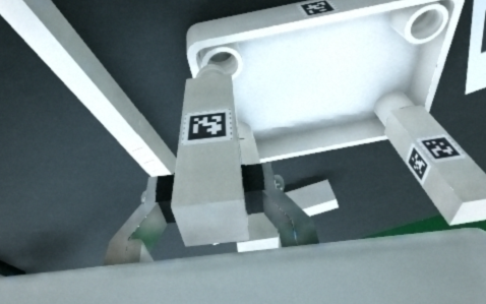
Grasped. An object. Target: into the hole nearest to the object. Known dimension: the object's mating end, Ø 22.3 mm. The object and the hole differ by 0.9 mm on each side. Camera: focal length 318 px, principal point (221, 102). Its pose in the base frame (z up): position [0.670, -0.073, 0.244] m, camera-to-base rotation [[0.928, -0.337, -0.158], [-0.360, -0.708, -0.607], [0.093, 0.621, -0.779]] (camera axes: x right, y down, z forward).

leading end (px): (211, 75)
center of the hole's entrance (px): (222, 65)
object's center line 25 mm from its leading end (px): (212, 94)
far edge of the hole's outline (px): (224, 78)
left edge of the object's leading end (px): (198, 76)
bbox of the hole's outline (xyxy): [207, 52, 238, 78]
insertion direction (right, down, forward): [-0.09, -0.62, 0.78]
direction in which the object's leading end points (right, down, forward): [-0.03, -0.58, 0.81]
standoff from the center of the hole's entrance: 12.6 mm
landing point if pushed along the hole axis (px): (210, 66)
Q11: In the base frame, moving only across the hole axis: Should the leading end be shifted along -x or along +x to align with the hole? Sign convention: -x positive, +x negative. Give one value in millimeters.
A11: -8.8
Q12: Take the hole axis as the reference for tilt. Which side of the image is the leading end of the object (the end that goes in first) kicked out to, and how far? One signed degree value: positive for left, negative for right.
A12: -3°
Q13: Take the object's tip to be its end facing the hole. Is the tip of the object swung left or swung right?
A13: It's swung right.
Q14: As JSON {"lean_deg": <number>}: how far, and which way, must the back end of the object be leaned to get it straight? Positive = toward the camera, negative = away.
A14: {"lean_deg": -3}
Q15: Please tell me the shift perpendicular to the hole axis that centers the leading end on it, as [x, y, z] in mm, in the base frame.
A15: [8.8, -3.3, 0.0]
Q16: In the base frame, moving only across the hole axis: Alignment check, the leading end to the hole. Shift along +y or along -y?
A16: -y
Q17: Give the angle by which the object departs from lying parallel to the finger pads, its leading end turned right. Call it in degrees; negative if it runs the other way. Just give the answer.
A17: 0
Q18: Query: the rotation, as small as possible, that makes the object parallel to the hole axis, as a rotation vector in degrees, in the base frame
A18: [4, 2, 0]
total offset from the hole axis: 9.4 mm
